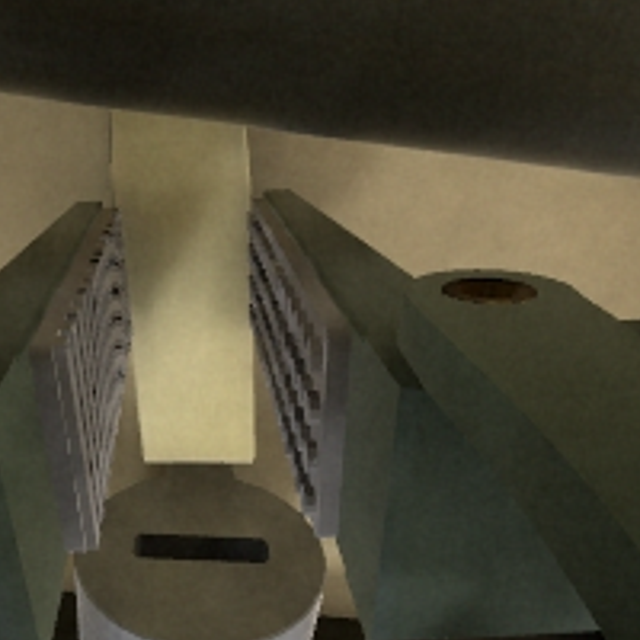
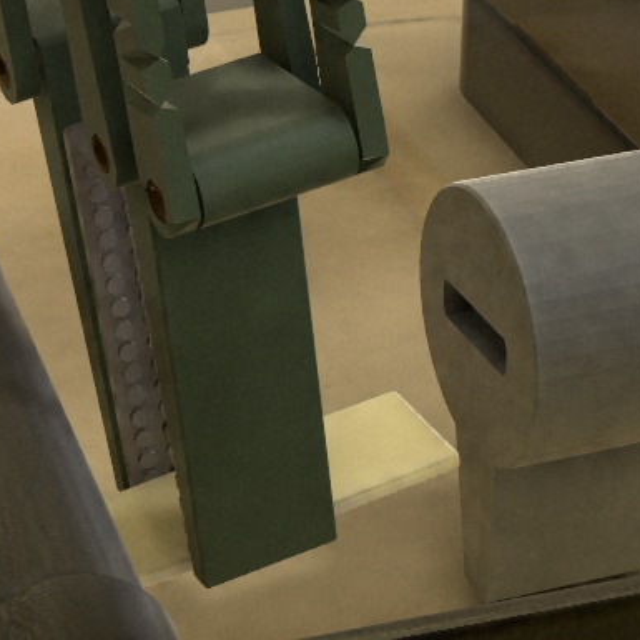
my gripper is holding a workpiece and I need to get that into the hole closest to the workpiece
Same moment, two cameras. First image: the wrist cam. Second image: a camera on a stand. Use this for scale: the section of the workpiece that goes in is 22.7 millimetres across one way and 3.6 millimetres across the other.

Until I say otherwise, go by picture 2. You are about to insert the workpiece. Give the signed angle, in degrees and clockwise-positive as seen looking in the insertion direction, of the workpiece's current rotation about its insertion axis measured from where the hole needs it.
+4°

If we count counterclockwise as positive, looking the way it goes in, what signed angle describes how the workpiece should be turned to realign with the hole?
4°

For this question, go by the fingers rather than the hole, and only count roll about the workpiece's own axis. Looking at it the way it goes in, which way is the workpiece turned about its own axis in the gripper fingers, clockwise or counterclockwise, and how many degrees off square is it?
5° clockwise

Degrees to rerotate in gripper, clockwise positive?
-5°

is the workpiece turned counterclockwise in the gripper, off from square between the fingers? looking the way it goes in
no

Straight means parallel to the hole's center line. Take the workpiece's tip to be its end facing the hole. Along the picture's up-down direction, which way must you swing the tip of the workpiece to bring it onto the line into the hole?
Downward

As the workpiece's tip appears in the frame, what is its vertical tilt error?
Tip tilted up

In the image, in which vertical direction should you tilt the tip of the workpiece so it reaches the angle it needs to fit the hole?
Down

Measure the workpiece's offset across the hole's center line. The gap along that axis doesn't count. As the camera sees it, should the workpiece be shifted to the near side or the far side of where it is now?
the near side

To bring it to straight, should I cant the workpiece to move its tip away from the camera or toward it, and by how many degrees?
Tip toward the camera, 3°

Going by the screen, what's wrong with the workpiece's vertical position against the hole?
It's low
